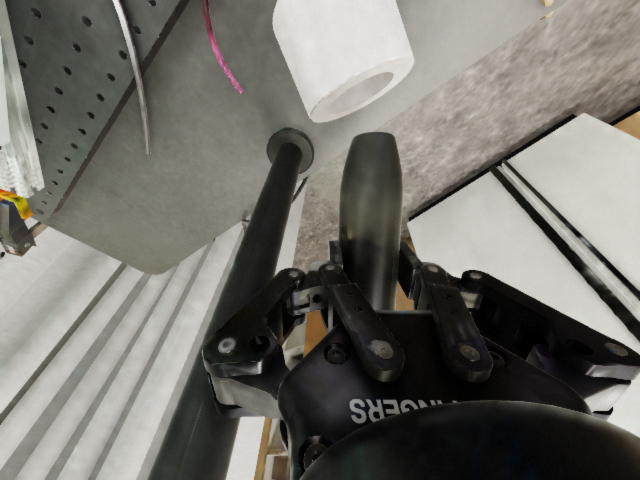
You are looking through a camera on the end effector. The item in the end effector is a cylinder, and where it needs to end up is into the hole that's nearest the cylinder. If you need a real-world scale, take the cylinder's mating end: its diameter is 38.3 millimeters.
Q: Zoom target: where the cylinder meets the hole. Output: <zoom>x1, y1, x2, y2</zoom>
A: <zoom>250, 0, 610, 360</zoom>
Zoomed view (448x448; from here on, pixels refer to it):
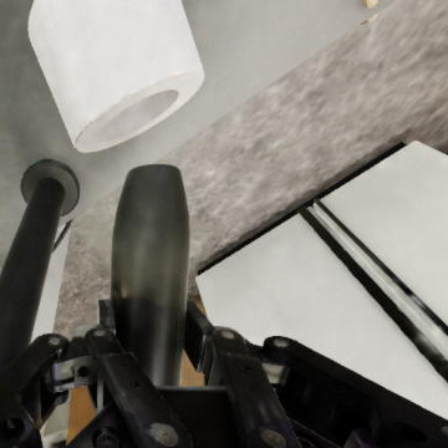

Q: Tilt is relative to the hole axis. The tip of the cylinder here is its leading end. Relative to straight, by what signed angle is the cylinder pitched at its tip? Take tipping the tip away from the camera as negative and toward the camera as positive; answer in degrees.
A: -8.1°

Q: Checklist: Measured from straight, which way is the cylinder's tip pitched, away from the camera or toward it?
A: The tip is pitched 8.1° away from the camera.
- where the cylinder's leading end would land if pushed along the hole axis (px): [134, 117]
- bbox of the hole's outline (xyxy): [96, 89, 178, 141]

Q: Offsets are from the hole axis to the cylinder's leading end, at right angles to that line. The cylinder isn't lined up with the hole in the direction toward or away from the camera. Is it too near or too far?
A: Too near
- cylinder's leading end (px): [153, 169]
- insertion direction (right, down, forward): [-0.40, -0.90, -0.18]
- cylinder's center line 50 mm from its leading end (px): [148, 272]
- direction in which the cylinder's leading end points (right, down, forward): [0.01, -0.98, -0.17]

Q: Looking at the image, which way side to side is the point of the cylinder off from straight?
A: Right

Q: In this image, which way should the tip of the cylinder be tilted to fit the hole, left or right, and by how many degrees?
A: Left, 23.0 degrees
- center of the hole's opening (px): [136, 118]
